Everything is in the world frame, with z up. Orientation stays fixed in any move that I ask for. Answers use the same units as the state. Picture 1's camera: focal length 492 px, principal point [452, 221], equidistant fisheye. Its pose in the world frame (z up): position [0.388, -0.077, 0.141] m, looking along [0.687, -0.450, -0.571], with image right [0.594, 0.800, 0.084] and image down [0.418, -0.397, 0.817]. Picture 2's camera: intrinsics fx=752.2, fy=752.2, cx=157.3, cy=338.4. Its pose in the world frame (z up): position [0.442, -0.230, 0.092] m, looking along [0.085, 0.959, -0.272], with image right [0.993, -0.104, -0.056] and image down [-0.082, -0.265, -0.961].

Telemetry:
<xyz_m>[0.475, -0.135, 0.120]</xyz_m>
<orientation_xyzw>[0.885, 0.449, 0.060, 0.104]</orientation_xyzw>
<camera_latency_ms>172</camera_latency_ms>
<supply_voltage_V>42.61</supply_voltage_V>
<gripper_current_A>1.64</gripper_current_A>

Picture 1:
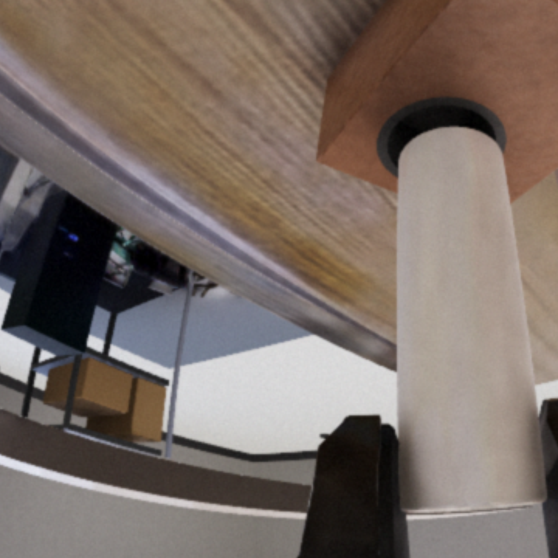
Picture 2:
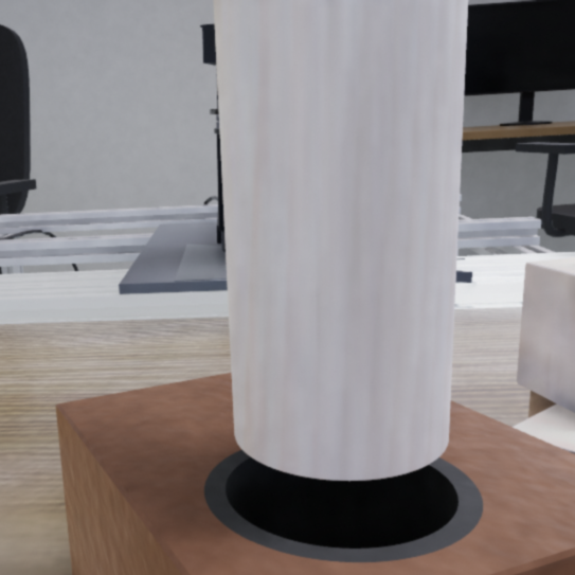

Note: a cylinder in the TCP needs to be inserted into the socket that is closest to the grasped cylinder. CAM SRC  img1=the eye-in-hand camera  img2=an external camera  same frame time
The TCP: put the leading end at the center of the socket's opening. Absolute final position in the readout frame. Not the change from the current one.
[0.474, -0.137, 0.112]
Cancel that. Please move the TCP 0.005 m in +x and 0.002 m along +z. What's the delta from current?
[0.005, 0.000, 0.002]
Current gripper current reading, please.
1.64 A
